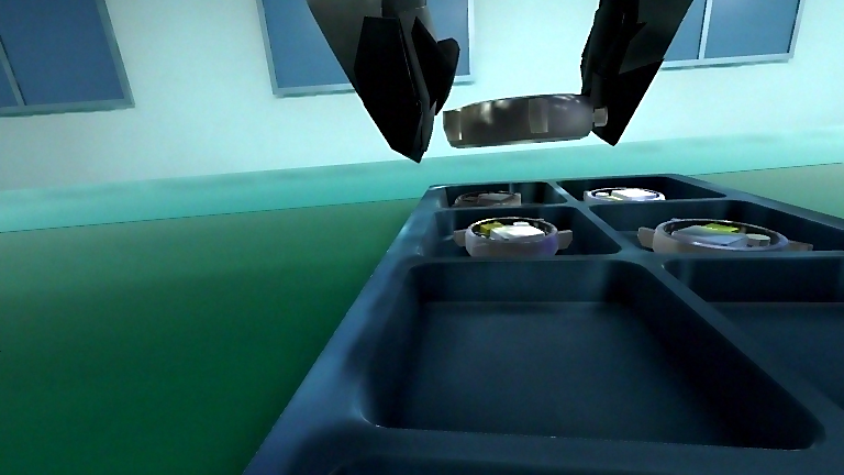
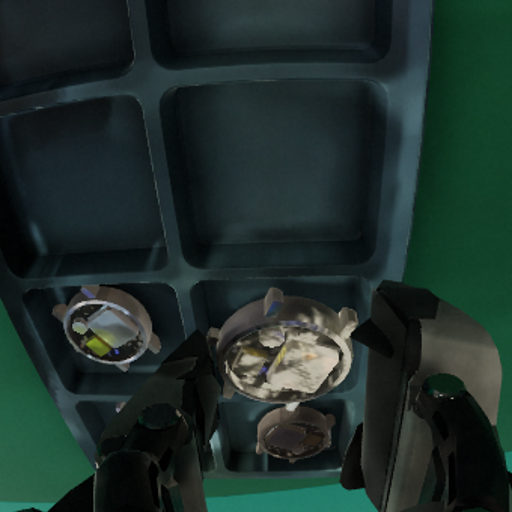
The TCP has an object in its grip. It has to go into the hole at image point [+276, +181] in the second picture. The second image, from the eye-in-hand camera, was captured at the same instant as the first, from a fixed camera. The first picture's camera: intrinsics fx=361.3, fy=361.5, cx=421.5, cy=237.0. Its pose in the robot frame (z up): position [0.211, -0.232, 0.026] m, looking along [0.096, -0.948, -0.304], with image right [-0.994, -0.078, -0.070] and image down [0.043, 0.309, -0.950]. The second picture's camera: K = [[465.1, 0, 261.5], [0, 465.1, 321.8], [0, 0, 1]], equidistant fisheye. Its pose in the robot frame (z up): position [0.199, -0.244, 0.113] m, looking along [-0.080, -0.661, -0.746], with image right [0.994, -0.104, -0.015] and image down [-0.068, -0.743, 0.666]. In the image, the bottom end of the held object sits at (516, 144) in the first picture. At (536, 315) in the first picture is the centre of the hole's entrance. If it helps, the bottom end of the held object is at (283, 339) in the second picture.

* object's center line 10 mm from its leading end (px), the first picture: (516, 105)
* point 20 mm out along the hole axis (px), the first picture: (538, 225)
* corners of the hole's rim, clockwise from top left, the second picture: (157, 88), (388, 81), (372, 264), (186, 269)
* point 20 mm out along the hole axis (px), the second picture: (277, 212)
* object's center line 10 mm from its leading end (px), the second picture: (285, 367)
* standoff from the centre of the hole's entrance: 33 mm
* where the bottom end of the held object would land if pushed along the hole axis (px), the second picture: (281, 270)
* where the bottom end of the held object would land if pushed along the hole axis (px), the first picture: (515, 259)

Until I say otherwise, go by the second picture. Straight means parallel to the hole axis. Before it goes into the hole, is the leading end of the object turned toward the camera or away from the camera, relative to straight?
toward

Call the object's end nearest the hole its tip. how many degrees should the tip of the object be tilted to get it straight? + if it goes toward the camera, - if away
-5°

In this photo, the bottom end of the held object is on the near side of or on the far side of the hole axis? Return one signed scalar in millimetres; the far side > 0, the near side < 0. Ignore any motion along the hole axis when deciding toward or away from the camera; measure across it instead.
+33

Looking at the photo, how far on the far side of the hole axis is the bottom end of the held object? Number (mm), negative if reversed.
+33

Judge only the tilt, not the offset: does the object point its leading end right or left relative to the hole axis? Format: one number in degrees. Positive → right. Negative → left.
-1

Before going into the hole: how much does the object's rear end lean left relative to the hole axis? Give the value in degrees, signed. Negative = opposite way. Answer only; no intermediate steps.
-1

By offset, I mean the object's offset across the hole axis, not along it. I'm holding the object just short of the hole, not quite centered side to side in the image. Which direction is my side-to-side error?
Rightward.
